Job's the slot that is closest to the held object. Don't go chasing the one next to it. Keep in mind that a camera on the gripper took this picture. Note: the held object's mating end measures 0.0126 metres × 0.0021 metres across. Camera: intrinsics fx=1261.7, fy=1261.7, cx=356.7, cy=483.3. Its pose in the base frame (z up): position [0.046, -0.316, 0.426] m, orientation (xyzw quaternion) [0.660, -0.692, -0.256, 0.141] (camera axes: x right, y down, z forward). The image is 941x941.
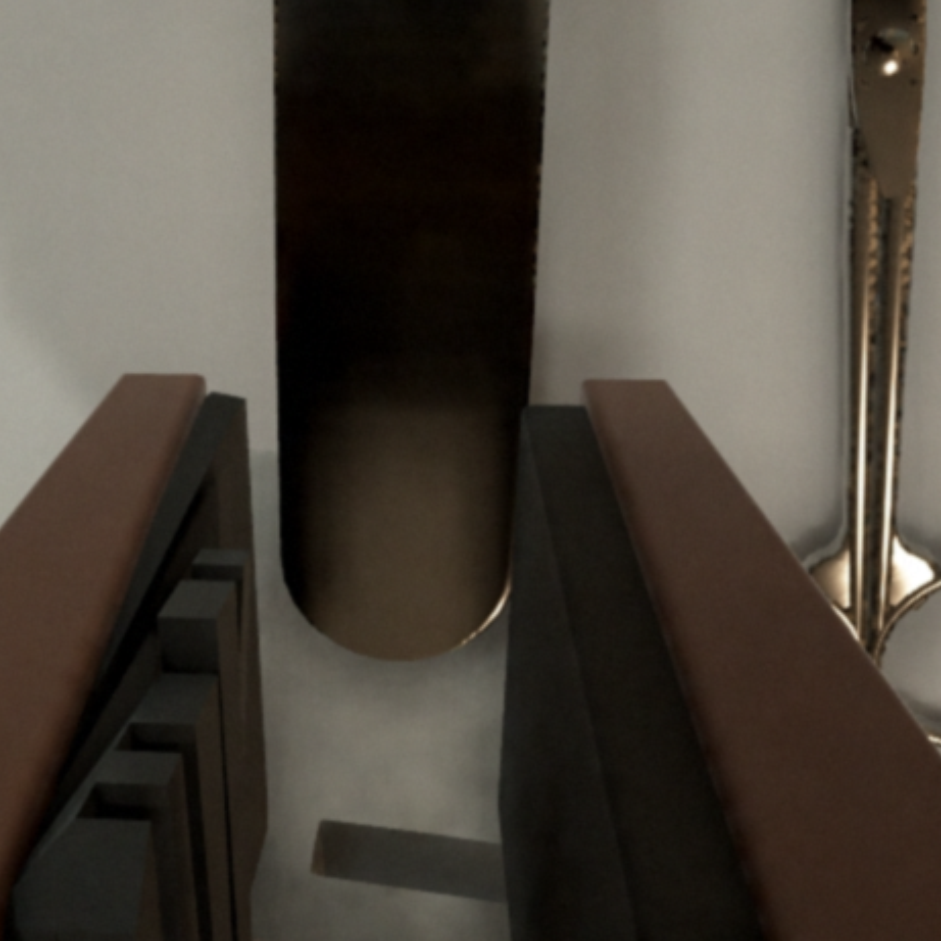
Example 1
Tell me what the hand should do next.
Tilt the held object's back end 24° nearer to the camera, pivoting on its leading end. Twist it 6° clockwise, as seen from its back end. Shift the held object 2.2 mm to the right and 6.7 mm nearer to the camera. Then guide it straight in.
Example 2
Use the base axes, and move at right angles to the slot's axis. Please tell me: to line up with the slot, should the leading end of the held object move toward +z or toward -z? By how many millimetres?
+z, 6.2 mm
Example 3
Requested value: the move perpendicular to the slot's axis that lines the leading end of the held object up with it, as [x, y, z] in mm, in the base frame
[-2.1, -2.6, 6.2]
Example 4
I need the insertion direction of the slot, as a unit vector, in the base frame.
[-0.95, 0.10, -0.28]
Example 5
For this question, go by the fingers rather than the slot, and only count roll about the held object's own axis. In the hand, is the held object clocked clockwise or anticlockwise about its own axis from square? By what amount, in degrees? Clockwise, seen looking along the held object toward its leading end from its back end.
Clockwise, 1°
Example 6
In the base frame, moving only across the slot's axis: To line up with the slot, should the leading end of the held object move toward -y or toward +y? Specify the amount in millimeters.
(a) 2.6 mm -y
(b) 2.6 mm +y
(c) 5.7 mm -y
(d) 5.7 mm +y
a
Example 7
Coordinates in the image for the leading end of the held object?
(397, 650)
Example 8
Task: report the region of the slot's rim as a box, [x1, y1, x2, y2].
[308, 817, 553, 910]
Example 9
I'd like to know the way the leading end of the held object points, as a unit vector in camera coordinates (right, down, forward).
[0.00, 0.90, 0.43]
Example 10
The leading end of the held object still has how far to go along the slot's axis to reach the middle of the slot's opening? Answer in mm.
12.4 mm
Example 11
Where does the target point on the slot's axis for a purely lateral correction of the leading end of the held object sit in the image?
(436, 760)
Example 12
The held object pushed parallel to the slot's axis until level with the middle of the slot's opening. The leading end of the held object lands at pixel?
(396, 759)
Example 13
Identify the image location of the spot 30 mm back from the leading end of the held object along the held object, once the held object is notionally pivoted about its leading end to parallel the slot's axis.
(398, 204)
